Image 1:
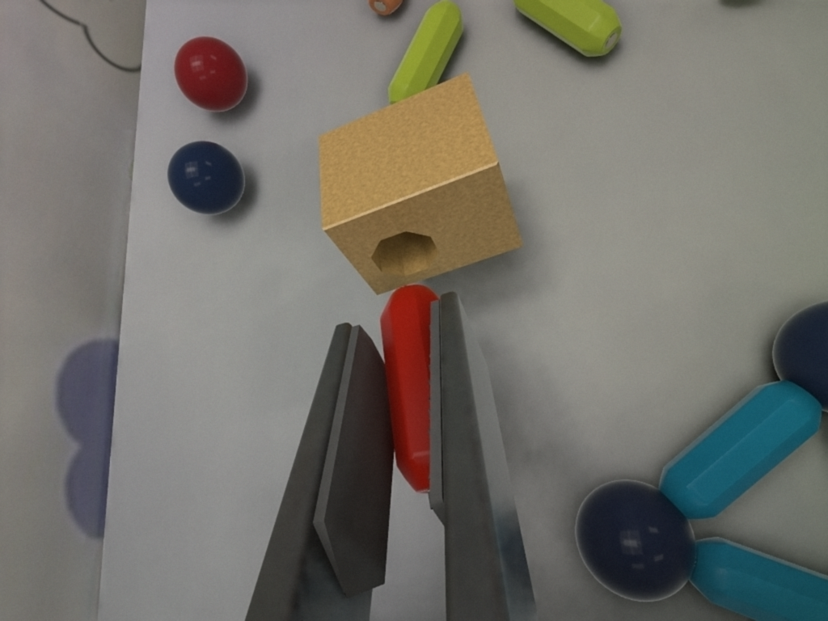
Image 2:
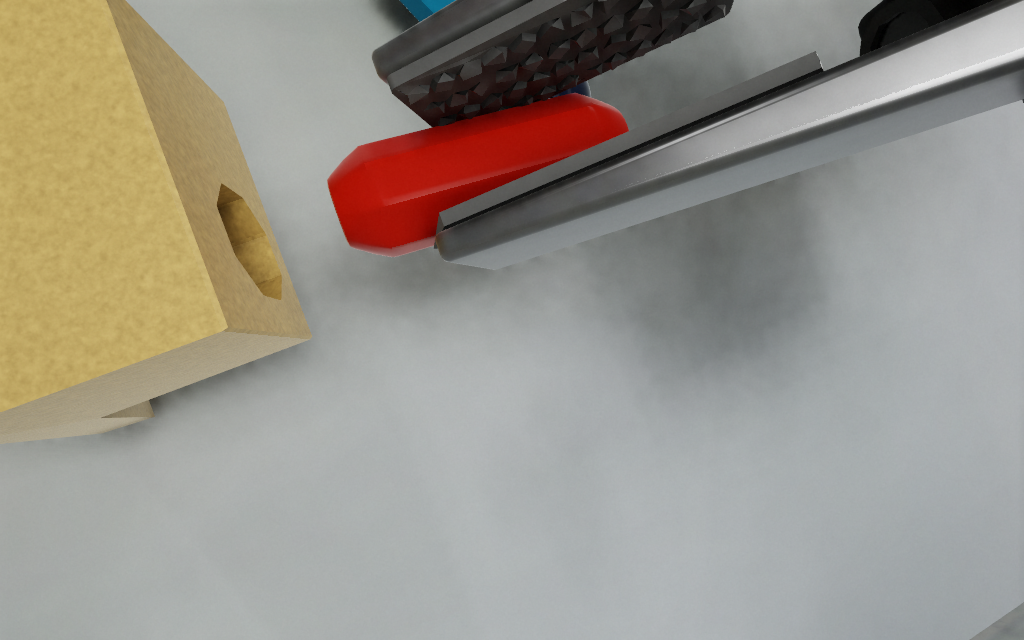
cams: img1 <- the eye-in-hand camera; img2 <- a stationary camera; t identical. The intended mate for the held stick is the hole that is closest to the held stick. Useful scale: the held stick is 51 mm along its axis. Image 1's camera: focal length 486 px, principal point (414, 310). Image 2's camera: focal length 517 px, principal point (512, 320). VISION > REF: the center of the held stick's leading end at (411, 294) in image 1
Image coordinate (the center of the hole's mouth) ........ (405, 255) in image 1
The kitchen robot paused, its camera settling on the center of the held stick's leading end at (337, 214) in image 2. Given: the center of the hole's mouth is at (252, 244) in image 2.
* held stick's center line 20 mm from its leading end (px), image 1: (421, 363)
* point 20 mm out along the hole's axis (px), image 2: (373, 201)
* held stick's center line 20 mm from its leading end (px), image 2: (456, 182)
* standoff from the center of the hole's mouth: 14 mm
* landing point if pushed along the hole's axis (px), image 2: (252, 244)
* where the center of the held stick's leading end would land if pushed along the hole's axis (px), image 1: (405, 254)
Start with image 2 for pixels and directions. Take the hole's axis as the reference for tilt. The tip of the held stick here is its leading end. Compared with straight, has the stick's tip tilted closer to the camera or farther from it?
Closer to the camera.
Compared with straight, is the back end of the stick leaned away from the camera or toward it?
Away from the camera
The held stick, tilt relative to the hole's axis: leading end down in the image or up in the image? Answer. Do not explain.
up
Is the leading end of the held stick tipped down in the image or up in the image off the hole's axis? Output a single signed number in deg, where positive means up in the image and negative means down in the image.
4
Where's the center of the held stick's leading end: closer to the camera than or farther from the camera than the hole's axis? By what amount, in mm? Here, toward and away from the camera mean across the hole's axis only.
0 mm
